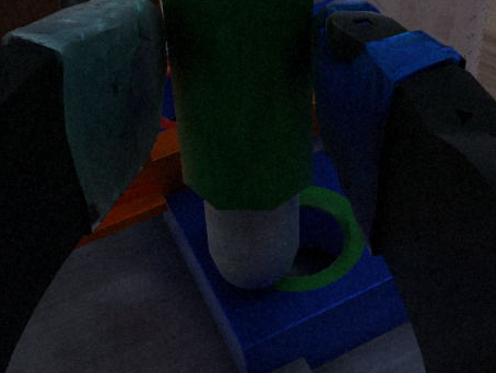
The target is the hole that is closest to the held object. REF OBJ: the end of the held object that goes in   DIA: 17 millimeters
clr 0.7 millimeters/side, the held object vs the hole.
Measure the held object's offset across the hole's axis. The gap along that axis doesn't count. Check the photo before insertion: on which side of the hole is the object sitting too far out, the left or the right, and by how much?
The left, 9.0 mm
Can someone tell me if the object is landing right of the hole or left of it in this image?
It's landing left of it.
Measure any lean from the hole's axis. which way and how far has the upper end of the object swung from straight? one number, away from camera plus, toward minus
+2°
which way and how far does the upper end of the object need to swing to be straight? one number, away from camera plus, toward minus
-2°
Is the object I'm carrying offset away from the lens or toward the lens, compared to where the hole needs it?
It's offset toward the lens.
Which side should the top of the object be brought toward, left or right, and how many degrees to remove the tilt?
Left, 5°
